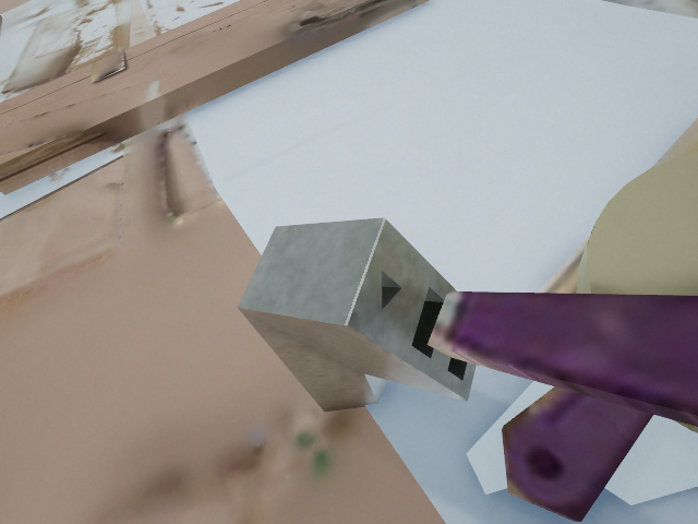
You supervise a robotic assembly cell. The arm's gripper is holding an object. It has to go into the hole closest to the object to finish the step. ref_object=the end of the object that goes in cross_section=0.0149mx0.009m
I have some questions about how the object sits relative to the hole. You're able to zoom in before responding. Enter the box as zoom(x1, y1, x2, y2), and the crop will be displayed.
zoom(288, 110, 698, 520)
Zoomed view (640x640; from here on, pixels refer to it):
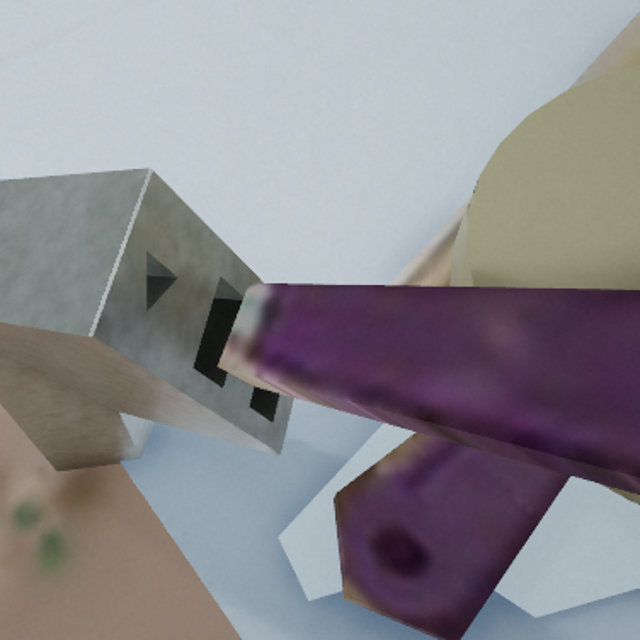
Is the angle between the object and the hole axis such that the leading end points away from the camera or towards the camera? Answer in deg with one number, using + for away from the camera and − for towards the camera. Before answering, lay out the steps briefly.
If it were straight, the object would be seen about 61° from end-on
It's seen about 48° from end-on
Its tail end leans 61 - 48 = 13° towards the camera, so its leading end points away from the camera
So: 13
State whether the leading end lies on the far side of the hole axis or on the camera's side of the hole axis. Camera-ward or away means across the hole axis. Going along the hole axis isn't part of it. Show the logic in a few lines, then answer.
Leading end at (250, 334), hole at (221, 332)
Gap along the axis ≈ 6.0 mm
Pushed straight in, it lands at (216, 330)
Its miss has a component of 5.1 px towards the camera
Scale that way ≈ 3.29 px/mm
Offset = 5.1 / 3.29 = 1.6 mm
So: Camera's side
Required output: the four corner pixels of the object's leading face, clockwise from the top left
(245, 282), (280, 305), (254, 386), (217, 366)
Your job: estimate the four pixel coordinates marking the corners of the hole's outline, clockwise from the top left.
(220, 275), (247, 300), (223, 388), (193, 367)
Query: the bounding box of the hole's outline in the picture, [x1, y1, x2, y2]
[193, 275, 247, 388]
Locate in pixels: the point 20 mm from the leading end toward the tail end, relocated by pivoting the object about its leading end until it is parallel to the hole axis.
(384, 352)
